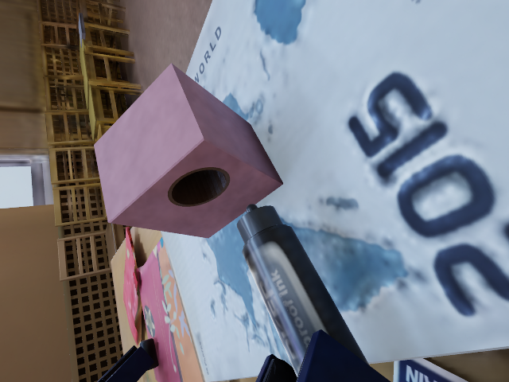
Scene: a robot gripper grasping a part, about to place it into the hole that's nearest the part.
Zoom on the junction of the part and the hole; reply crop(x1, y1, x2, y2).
crop(80, 90, 370, 380)
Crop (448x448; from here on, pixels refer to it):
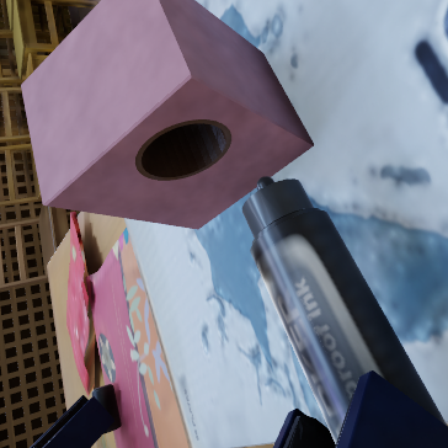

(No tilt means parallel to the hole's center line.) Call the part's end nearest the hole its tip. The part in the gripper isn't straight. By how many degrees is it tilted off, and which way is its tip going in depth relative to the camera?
2°, tip toward the camera

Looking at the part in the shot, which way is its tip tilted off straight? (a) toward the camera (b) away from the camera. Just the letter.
a

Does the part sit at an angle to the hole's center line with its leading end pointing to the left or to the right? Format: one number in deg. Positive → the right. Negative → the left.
-2

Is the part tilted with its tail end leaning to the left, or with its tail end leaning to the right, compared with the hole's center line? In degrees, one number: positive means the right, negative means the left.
+2

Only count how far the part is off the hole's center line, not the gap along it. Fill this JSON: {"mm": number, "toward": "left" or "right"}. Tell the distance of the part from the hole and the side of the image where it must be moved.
{"mm": 15.1, "toward": "left"}

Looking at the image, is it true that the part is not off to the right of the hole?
No

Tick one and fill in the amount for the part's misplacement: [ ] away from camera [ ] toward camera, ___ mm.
Away from camera, 5.8 mm

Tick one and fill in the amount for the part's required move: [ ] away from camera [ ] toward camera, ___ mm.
Toward camera, 5.8 mm

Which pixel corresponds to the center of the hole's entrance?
(185, 152)

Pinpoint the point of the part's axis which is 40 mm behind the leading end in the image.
(339, 331)

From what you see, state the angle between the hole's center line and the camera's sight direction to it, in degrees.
57 degrees

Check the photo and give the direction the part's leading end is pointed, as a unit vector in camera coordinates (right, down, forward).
[-0.42, -0.79, 0.44]

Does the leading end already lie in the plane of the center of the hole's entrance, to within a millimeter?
no

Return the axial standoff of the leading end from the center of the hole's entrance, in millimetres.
12.1 mm

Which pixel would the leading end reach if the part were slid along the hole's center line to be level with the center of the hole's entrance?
(244, 140)
